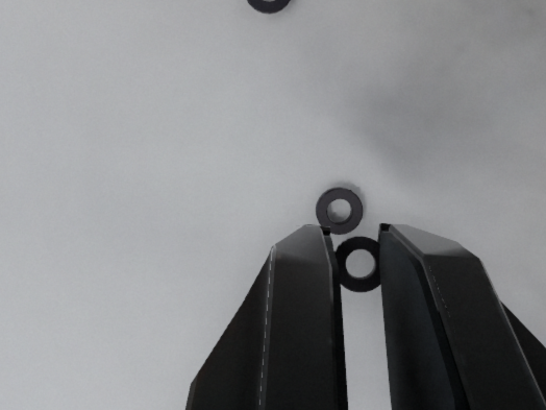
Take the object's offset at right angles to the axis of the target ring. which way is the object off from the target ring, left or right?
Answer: right
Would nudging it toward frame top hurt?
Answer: No
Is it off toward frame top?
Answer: No
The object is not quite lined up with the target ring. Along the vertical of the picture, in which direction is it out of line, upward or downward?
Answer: Downward
